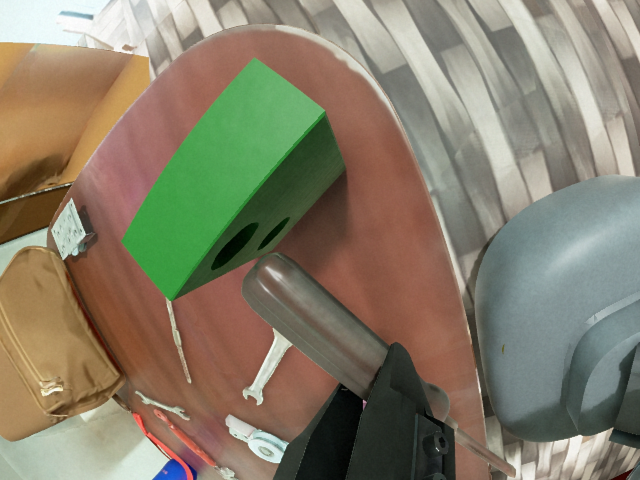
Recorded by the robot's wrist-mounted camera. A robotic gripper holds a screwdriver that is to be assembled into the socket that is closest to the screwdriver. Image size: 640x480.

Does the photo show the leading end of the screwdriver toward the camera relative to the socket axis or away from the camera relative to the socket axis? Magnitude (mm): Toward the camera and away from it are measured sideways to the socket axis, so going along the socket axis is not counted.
Toward, 0.5 mm

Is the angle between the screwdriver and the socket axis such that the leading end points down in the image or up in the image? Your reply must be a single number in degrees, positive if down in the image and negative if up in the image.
1

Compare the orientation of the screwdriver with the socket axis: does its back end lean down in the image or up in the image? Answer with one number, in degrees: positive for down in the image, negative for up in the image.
-1

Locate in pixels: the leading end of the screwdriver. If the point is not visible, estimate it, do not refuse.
(254, 267)

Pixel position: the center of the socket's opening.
(235, 246)

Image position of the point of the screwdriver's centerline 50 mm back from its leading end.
(369, 367)

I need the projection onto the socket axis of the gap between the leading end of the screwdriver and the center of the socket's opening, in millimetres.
9.4 mm

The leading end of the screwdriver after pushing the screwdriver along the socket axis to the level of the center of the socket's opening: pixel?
(234, 246)

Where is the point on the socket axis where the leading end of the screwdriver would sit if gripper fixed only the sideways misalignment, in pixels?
(255, 266)

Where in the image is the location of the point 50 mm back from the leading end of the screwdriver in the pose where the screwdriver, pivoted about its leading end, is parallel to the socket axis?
(367, 369)
